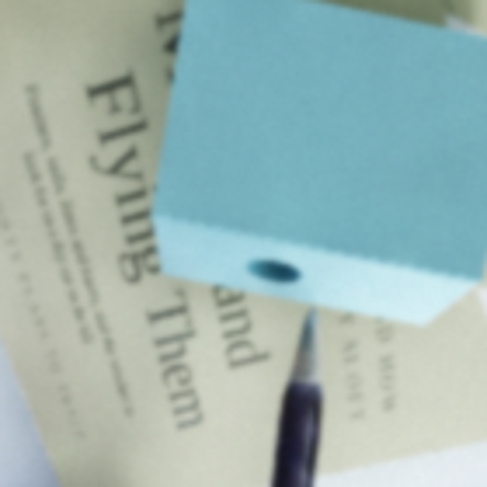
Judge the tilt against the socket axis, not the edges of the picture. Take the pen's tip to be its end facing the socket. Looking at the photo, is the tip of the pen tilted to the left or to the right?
To the left.
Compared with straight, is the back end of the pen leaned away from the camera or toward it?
Away from the camera
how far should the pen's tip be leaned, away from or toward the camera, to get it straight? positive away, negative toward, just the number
+14°
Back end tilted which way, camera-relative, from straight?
Away from the camera.
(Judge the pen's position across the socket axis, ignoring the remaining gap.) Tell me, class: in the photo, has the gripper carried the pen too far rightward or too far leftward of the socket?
It has carried it too far rightward.
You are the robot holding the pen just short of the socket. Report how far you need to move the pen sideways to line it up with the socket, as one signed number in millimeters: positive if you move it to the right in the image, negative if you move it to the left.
-9 mm
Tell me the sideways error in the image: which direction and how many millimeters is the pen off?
Right, 9 mm
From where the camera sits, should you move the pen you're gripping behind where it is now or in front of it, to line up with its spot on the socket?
In front
